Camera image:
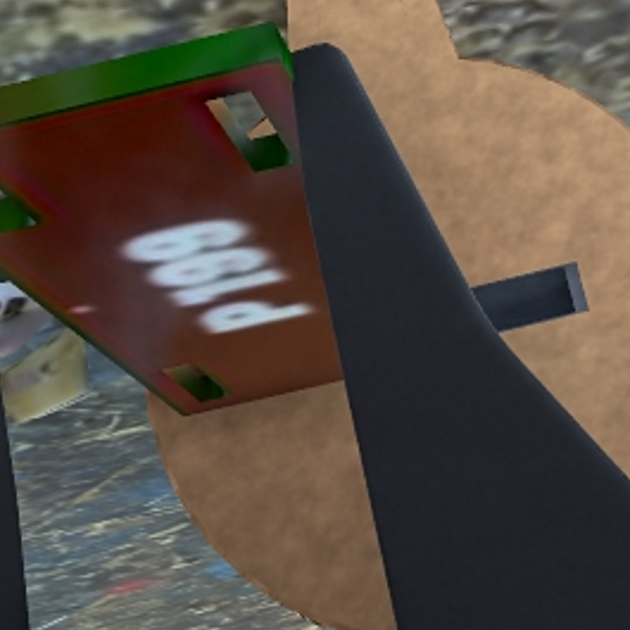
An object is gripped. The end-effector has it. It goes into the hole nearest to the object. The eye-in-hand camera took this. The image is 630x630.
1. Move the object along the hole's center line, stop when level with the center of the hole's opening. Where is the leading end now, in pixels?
x=314, y=374
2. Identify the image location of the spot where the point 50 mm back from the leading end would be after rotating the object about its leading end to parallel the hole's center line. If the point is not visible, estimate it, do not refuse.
x=185, y=221
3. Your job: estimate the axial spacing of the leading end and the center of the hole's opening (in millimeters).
0.1 mm
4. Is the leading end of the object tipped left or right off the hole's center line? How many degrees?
0°
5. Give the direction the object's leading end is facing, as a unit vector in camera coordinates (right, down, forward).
[0.17, 0.47, 0.86]
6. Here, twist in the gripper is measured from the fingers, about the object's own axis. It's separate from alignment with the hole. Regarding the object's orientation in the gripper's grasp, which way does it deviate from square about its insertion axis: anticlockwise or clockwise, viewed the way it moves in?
Clockwise
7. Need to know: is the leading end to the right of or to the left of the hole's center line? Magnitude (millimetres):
Left, 11.7 mm
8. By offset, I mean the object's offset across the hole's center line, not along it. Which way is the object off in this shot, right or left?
It's off to the left.
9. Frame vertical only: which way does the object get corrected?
Toward the top
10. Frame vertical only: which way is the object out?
Toward the bottom
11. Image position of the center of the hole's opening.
x=425, y=324
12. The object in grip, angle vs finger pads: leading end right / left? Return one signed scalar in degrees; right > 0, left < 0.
+2
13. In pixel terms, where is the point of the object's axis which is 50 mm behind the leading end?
x=186, y=229
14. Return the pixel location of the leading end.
x=314, y=374
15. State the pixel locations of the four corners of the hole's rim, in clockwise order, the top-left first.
x=279, y=337, x=564, y=266, x=575, y=312, x=286, y=383
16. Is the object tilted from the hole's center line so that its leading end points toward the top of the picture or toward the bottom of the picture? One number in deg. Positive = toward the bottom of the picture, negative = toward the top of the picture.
-1
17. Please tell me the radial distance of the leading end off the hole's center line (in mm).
12.6 mm
